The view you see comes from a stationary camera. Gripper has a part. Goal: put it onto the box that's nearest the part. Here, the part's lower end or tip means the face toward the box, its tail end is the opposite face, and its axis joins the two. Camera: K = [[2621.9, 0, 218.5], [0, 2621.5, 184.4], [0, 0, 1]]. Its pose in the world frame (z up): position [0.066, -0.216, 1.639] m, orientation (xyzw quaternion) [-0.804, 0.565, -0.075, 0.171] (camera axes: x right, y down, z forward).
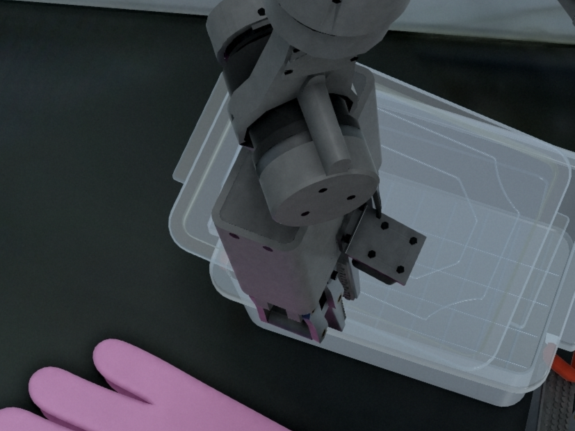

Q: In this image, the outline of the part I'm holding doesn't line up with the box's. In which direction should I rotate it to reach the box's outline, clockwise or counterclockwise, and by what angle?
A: Counterclockwise, 3°.
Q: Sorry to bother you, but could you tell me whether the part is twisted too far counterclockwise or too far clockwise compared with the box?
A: Clockwise
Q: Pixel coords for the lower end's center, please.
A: (370, 199)
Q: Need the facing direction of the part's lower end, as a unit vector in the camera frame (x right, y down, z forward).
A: [-0.03, 0.32, 0.95]
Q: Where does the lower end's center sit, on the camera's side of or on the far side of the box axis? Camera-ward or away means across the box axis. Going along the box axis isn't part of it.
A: far side
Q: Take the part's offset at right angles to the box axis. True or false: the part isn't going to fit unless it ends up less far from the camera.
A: True
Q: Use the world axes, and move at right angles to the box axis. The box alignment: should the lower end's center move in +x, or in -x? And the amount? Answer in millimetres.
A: -x, 2.1 mm
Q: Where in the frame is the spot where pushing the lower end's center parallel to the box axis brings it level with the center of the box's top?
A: (370, 208)
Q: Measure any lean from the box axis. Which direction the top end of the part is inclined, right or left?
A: It is inclined to the right.
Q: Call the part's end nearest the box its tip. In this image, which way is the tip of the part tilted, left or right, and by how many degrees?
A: Left, 6 degrees
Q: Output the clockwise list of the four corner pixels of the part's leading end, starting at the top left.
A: (268, 43), (559, 166), (476, 361), (179, 232)
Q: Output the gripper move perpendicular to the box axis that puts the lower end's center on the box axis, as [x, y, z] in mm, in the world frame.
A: [-2.1, -23.3, 0.0]
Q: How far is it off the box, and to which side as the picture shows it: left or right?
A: 21.0 mm to the left
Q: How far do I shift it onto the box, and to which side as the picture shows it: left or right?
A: 21.0 mm to the right
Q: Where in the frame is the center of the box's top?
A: (410, 225)
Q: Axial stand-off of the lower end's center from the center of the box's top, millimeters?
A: 14.0 mm
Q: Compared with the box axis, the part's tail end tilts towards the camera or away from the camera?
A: towards
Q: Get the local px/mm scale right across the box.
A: 1.8
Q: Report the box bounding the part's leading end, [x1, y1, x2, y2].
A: [179, 43, 559, 361]
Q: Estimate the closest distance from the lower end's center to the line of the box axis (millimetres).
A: 23.4 mm
